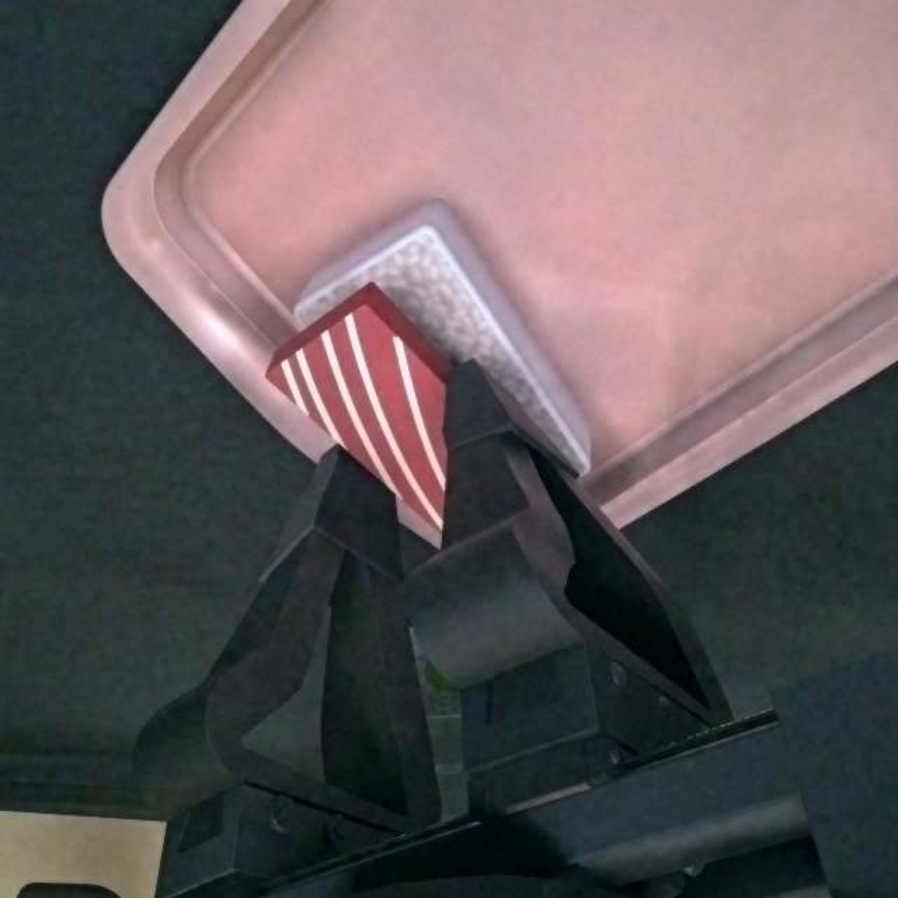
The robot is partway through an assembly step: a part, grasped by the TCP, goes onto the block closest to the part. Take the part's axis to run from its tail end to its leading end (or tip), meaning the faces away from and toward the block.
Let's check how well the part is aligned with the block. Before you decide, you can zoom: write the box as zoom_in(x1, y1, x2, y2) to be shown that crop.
zoom_in(180, 140, 680, 640)
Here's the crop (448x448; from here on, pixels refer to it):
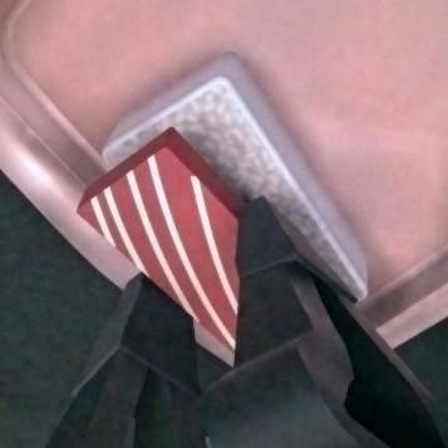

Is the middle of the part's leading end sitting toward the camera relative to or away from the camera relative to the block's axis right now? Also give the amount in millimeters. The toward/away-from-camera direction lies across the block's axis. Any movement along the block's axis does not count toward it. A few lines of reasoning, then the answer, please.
Leading end at (231, 260), block at (239, 229)
Gap along the axis ≈ 11.0 mm
Pushed straight on, it lands at (236, 238)
Its miss has a component of 9.3 px away from the camera
Scale that way ≈ 3.42 px/mm
Offset = 9.3 / 3.42 = 2.7 mm
So: 2.7 mm away

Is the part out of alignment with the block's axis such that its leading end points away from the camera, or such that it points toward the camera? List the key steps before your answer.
If it were straight, the part would be seen about 32° from end-on
It's seen about 38° from end-on
Its tail end leans 38 - 32 = 6° away from the camera, so its leading end points toward the camera
So: toward

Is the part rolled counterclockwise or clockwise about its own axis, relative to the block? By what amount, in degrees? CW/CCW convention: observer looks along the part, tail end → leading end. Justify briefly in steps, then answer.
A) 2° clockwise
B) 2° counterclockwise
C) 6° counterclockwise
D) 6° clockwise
Across its leading end, its midline runs from (125, 157) to (320, 347)
Matched to the block, that would run from (138, 148) to (308, 353)
So it's rolled about 6° counterclockwise
So: C

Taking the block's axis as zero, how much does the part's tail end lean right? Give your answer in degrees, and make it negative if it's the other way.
3

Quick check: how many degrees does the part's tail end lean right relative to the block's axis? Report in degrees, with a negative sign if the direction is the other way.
3
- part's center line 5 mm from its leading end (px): (229, 273)
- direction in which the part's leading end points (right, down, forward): [0.07, -0.62, 0.78]
